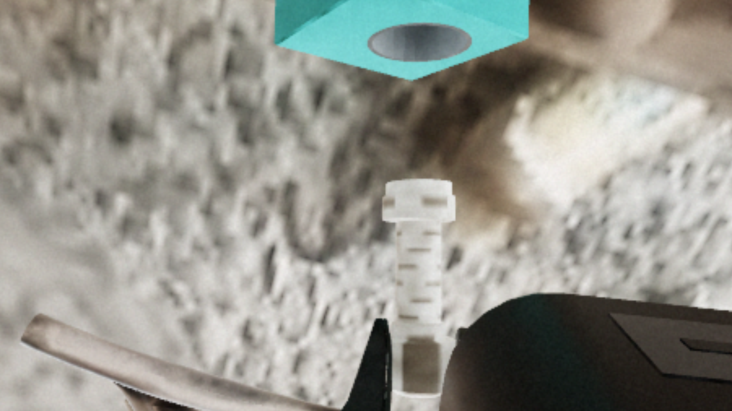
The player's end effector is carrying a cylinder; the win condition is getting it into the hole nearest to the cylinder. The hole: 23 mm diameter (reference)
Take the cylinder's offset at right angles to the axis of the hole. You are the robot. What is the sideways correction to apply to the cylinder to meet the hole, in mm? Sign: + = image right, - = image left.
-1 mm
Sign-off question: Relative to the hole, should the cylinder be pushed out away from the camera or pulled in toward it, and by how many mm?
In toward the camera, 8 mm
